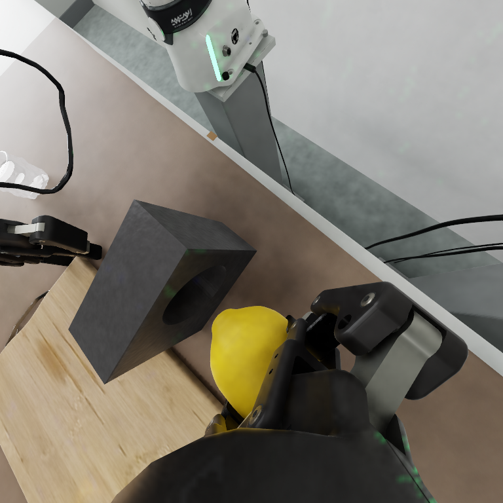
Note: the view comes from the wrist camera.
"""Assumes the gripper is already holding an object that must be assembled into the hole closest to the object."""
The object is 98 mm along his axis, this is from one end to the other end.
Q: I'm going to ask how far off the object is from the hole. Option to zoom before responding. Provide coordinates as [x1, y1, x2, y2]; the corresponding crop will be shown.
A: [60, 210, 320, 470]
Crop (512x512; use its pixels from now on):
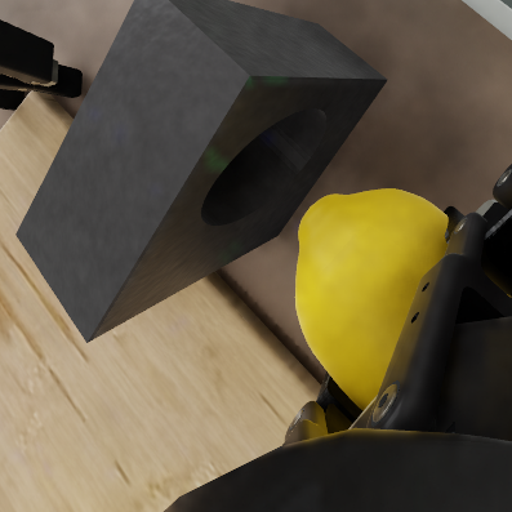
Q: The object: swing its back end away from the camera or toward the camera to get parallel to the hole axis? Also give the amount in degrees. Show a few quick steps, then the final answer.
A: If it were straight, the object would be seen about 77° from end-on
It's seen about 87° from end-on
Its back end leans 87 - 77 = 10° away from the camera, so its leading end points toward the camera
Answer: Toward, 10°
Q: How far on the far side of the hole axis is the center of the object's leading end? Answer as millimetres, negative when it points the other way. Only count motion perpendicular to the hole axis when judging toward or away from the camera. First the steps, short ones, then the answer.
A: Leading end at (310, 206), hole at (270, 168)
Gap along the axis ≈ 30.4 mm
Pushed straight in, it lands at (256, 151)
Its miss has a component of 22.2 px toward the camera
Scale that way ≈ 0.91 px/mm
Offset = 22.2 / 0.91 = 24.4 mm
Answer: -24.4
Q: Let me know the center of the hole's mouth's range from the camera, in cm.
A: 19.1 cm
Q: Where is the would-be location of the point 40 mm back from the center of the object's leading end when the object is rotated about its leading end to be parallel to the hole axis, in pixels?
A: (393, 290)
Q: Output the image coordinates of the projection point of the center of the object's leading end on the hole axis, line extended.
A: (319, 217)
